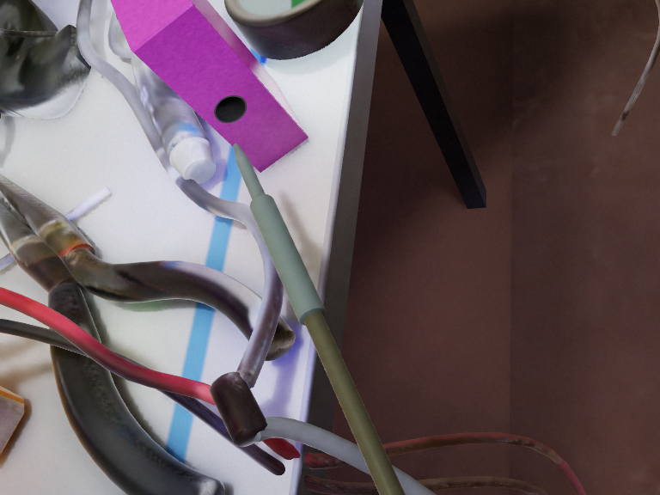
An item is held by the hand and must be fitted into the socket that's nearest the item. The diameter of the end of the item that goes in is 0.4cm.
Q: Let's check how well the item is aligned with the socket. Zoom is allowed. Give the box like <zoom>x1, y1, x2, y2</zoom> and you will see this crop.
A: <zoom>160, 70, 300, 210</zoom>
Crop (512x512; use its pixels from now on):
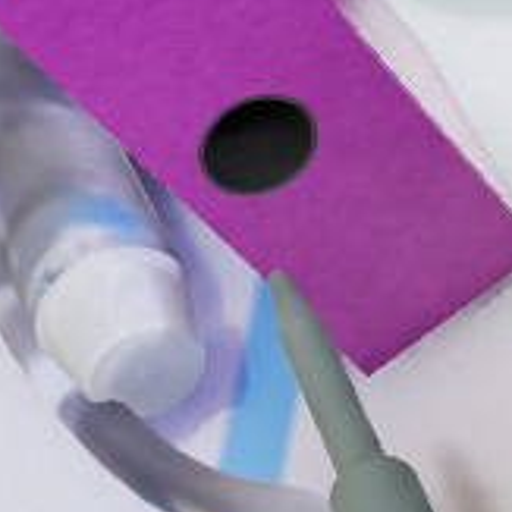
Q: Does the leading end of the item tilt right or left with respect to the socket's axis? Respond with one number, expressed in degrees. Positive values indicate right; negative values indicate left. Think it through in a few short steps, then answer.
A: Leading end at [275, 274]
20 mm back along its center line: [346, 431]
If it were straight, that would be at [354, 432]
The difference has a component of 6.2 px left
At about 12.44 px/mm, that's 6.2 / 12.44 = 0.5 mm
Its back end leans asin(0.5 / 20) = 1° that way, so its leading end points right
So: 1
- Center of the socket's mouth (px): [258, 145]
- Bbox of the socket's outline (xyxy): [204, 99, 312, 190]
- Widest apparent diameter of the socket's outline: 112 px
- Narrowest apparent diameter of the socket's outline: 86 px
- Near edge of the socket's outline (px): [239, 106]
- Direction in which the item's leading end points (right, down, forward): [-0.36, -0.72, 0.59]
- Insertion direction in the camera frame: [-0.39, -0.72, 0.57]
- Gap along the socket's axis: 12.1 mm
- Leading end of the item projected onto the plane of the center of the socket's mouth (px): [232, 186]
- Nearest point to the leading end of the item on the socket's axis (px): [303, 233]
